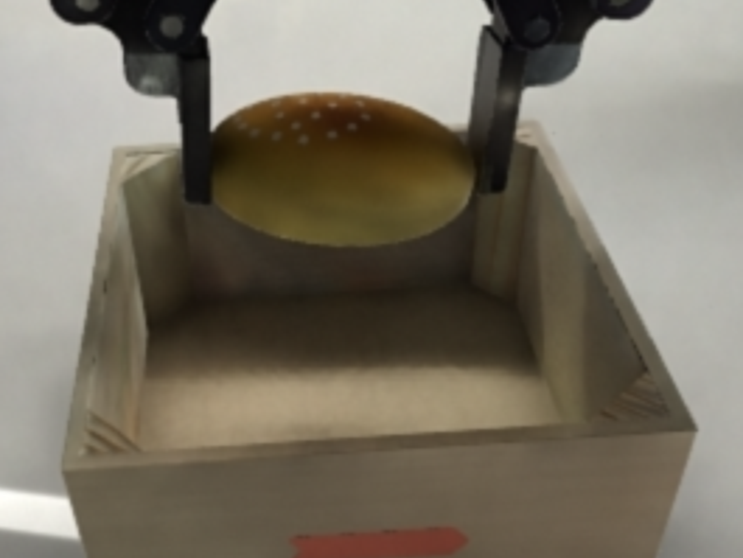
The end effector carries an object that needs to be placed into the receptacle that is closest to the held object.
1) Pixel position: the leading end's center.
[336, 183]

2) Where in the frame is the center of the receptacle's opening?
[345, 260]

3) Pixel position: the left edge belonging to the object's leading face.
[206, 176]

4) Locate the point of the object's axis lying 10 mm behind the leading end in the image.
[339, 147]

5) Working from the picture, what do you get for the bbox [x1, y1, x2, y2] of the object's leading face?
[206, 129, 467, 249]

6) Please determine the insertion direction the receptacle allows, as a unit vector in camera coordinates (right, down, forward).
[0.05, 0.76, 0.65]

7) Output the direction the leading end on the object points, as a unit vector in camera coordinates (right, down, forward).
[-0.03, 0.82, 0.58]

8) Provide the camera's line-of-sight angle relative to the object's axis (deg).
64

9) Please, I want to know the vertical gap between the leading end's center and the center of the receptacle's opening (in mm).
14.0

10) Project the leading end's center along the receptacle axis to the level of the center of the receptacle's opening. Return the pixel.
[337, 227]

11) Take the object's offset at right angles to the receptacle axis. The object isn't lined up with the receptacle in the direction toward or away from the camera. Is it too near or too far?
Too far

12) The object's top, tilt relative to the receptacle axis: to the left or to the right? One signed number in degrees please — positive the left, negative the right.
-4

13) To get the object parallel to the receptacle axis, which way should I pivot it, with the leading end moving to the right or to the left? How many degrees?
4 degrees right

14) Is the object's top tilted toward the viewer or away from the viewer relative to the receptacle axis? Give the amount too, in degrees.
6 degrees away

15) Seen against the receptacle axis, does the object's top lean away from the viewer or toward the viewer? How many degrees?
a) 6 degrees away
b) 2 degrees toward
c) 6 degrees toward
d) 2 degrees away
a
